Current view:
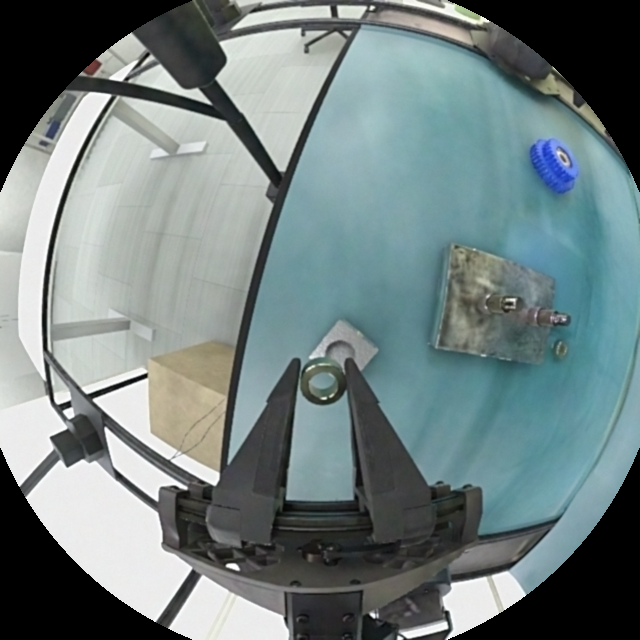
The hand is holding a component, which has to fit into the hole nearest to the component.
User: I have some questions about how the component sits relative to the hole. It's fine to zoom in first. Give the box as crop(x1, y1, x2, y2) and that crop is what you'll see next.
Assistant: crop(270, 300, 380, 410)
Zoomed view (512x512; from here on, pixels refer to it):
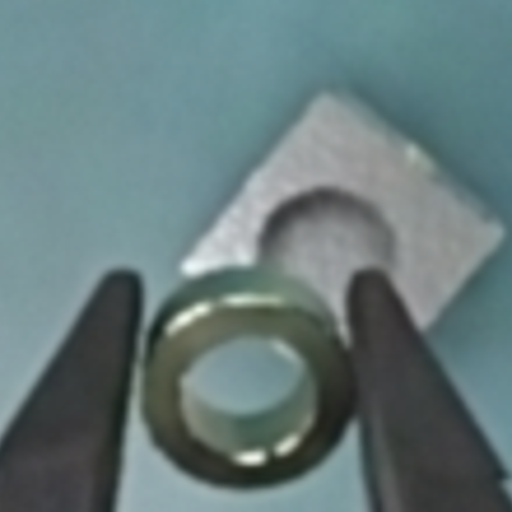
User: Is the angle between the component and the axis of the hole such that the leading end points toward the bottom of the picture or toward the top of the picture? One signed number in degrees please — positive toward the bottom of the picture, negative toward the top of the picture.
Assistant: -5.8
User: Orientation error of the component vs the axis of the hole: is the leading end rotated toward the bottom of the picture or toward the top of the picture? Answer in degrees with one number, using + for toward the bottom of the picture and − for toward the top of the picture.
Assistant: -5.8
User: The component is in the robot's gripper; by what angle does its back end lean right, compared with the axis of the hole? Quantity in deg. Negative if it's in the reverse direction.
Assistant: +9.6
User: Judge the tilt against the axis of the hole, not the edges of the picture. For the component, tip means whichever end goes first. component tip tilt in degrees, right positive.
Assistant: -9.6
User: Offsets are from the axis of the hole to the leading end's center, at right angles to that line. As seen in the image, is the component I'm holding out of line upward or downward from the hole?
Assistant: upward
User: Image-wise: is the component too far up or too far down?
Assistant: Too far up
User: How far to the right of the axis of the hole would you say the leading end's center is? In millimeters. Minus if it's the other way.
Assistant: -6.3
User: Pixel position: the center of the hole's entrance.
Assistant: (325, 258)
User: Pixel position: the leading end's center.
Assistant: (243, 357)
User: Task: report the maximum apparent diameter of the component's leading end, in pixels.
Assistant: 201 px
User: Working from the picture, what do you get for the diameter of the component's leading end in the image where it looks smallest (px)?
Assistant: 181 px
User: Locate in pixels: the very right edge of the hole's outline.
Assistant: (397, 259)
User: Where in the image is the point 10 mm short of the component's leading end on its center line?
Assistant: (247, 392)
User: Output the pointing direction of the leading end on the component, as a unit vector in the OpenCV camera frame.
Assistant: [-0.03, -0.17, 0.98]
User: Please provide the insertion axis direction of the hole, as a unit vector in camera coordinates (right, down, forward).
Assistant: [0.13, -0.07, 0.99]
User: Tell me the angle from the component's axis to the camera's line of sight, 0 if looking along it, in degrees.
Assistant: 23.9°
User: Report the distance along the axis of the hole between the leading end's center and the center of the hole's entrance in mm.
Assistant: Hard to tell from nearly end-on: about 59 to 81 mm. A look from the side would settle it.
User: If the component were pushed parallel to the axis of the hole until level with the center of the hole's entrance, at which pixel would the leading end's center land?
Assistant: (292, 237)
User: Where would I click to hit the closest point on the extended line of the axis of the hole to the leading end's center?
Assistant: (293, 388)
